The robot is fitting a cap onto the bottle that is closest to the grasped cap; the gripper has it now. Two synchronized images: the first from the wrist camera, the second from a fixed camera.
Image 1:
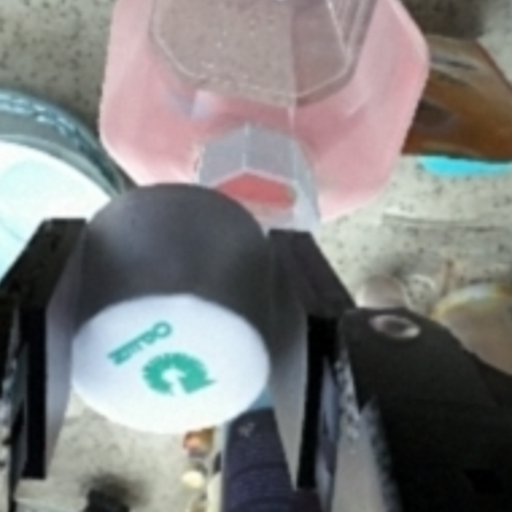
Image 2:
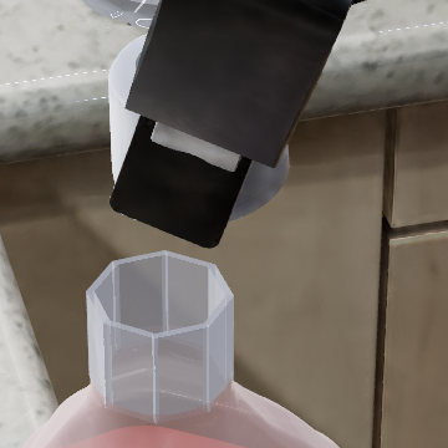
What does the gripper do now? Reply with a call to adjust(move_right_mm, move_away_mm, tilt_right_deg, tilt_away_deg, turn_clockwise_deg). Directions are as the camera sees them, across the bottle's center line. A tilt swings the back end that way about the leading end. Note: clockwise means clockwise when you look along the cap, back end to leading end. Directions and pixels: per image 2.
adjust(-7.9, -11.7, 5, 5, 0)
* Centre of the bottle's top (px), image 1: (251, 226)
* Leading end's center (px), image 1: (174, 259)
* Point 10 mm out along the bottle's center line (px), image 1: (250, 256)
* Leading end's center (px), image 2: (201, 170)
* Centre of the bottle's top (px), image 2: (160, 293)
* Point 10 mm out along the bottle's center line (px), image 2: (159, 249)
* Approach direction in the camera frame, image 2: [0.02, 0.76, 0.65]
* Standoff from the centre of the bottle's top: 19.4 mm
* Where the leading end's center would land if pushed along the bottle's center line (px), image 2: (201, 255)
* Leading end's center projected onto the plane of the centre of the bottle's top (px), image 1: (186, 199)
